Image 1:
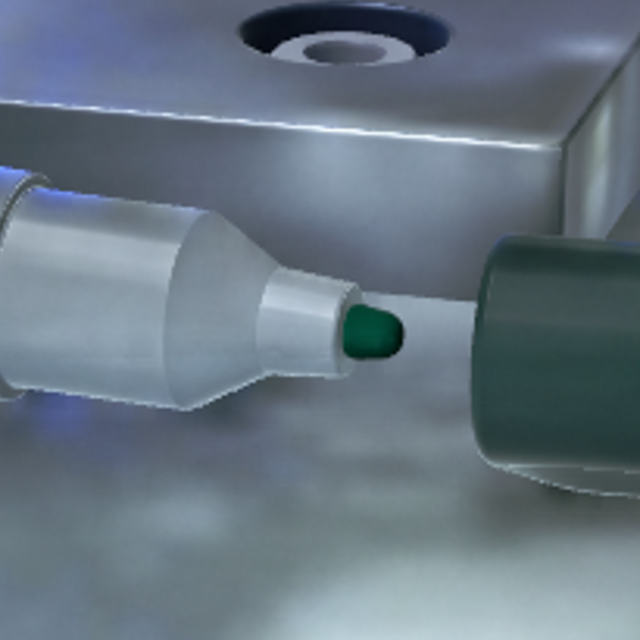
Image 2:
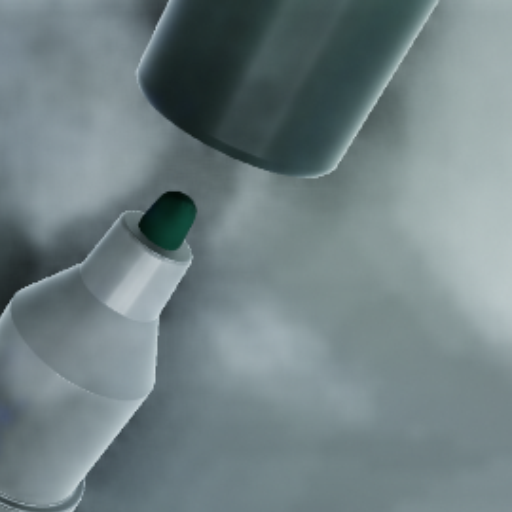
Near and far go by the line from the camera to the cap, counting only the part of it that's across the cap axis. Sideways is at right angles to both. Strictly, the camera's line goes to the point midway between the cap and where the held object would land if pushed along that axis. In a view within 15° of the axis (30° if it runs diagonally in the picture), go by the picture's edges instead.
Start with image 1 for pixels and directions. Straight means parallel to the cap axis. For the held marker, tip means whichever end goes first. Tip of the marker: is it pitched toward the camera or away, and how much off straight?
Toward, 6°
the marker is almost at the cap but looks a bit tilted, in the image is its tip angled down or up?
its tip is angled down.
